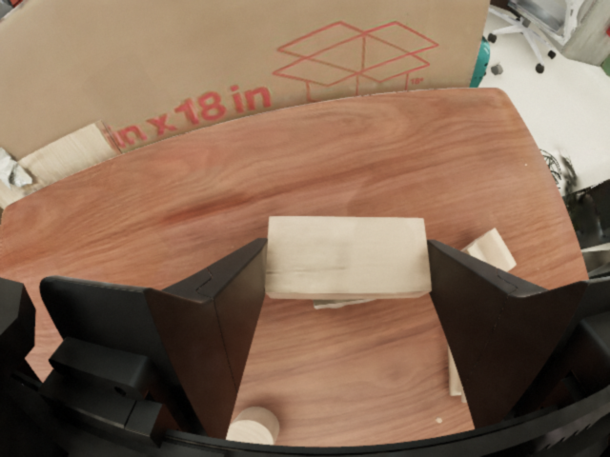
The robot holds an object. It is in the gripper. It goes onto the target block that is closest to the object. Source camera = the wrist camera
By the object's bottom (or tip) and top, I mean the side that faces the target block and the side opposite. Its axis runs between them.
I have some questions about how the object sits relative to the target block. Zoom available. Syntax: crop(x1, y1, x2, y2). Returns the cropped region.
crop(220, 180, 480, 440)
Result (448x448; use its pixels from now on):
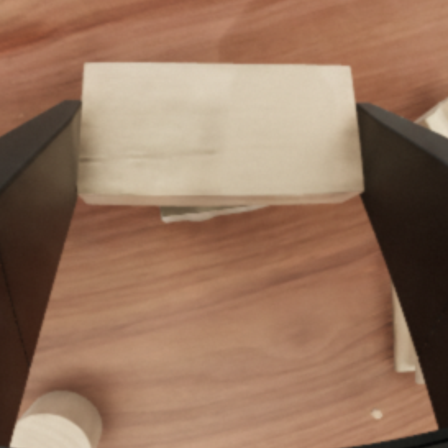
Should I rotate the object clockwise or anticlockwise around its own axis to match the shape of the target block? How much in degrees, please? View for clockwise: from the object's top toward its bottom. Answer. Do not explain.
8° anticlockwise
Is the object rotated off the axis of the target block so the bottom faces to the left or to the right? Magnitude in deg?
0°
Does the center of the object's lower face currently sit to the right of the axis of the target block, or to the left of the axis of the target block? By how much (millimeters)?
0 mm
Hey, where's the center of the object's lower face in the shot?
(216, 144)
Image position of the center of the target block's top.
(216, 149)
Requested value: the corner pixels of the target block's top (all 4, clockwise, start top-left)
(145, 97), (266, 81), (288, 200), (161, 220)
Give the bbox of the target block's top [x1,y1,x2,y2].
[145, 81, 288, 220]
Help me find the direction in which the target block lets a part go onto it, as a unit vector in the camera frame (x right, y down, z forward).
[0.03, 0.30, 0.95]
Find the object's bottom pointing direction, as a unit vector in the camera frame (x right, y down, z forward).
[0.03, 0.37, 0.93]
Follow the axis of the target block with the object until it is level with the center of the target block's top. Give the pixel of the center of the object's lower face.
(216, 146)
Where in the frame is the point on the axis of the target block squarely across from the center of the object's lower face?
(217, 147)
